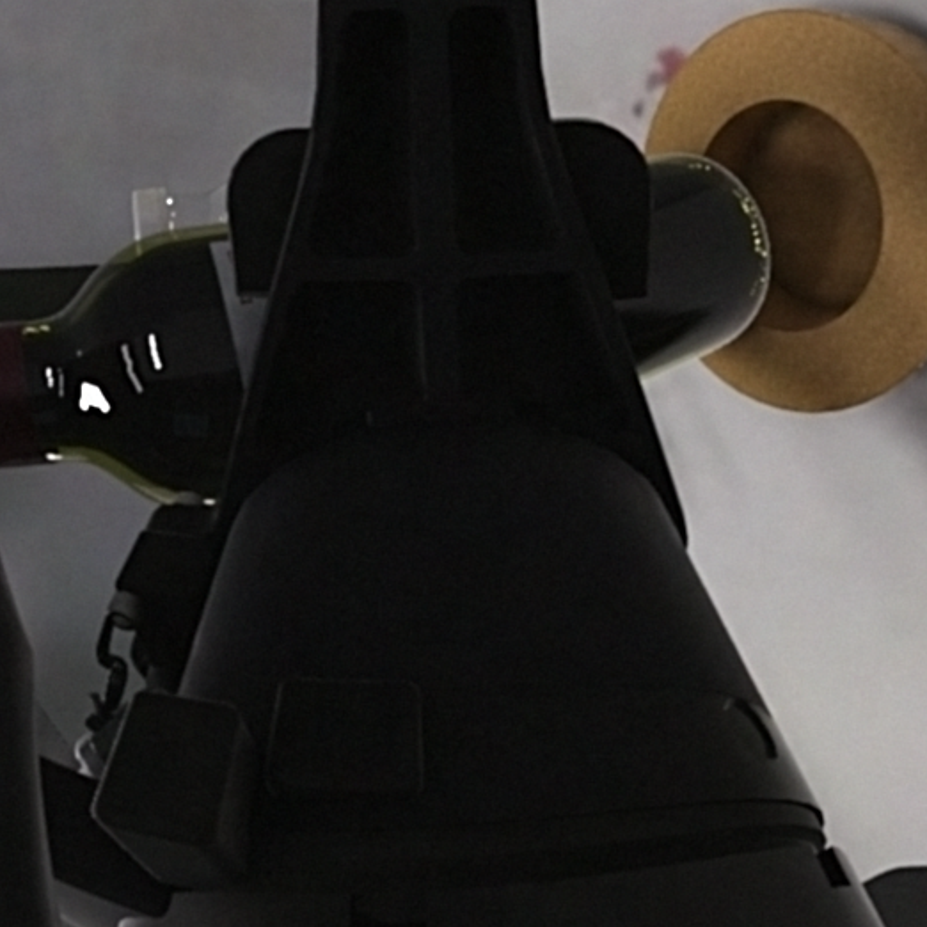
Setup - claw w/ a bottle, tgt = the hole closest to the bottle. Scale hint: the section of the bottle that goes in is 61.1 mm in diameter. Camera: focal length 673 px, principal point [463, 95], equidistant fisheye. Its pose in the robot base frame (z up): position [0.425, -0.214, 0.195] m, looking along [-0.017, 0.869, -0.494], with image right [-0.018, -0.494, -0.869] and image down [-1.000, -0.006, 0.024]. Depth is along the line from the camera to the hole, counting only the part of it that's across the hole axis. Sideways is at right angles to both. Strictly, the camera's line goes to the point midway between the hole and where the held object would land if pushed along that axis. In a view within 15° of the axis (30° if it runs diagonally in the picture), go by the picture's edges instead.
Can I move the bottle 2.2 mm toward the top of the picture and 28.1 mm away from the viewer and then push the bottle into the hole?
No. That move goes the wrong way. Swing the bottle's back end 2° toward the top of the picture and 2° toward the viewer, pivoting on its leading end. Shift the bottle 2.2 mm toward the top of the picture and 28.1 mm toward the viewer. Then slide it straight in.

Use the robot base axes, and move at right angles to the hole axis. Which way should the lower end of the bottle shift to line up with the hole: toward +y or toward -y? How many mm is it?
25.5 mm -y

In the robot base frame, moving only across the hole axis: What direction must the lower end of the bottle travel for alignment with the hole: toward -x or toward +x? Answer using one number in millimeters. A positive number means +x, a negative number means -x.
12.0

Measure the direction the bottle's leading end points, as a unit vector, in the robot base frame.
[0.05, -0.02, -1.00]

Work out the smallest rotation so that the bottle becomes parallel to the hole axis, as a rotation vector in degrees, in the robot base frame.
[1, 3, 0]

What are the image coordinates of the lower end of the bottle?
[699, 247]

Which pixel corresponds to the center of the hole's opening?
[779, 218]

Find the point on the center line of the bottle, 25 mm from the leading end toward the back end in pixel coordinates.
[640, 266]

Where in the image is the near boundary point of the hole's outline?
[878, 186]

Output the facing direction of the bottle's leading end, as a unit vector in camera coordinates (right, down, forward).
[0.88, -0.07, 0.47]

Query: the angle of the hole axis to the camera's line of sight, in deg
35

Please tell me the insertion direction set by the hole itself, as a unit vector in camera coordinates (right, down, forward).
[0.87, -0.02, 0.49]

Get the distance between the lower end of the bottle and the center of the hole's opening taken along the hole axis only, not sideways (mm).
5.2

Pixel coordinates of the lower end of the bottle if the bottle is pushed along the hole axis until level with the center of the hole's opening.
[710, 244]
